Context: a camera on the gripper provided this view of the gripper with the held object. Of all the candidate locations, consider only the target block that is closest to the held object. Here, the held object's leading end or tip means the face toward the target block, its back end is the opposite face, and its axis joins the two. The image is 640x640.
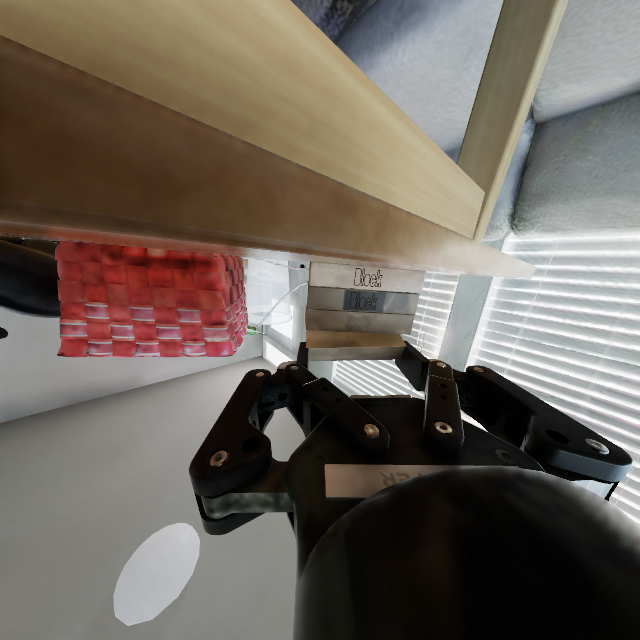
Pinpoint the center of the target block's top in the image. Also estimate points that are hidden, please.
[355, 327]

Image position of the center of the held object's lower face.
[354, 336]

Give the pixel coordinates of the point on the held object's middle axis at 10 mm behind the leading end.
[352, 345]

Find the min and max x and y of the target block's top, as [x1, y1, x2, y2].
[304, 320, 411, 335]

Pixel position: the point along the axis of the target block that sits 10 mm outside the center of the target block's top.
[353, 339]

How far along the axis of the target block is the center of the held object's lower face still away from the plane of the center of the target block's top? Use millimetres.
8.8 mm

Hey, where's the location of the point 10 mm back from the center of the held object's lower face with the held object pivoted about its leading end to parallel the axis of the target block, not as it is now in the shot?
[352, 347]

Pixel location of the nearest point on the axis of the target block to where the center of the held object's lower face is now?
[353, 338]

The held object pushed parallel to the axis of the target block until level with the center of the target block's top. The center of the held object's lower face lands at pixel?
[355, 325]

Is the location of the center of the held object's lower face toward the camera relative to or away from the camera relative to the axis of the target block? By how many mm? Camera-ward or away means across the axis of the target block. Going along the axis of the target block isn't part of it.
Hard to tell from this view: somewhere between 1.0 mm away and 13.0 mm away. I'd look again from closer, or from another side.

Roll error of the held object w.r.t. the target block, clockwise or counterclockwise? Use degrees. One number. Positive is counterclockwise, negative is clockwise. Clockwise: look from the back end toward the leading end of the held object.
+3

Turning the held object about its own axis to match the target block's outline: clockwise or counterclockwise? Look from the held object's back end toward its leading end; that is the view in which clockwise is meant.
clockwise

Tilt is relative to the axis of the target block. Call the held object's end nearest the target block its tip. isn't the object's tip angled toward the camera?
yes

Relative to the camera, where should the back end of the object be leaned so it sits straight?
Toward the camera

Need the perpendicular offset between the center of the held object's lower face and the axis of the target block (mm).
4.5 mm
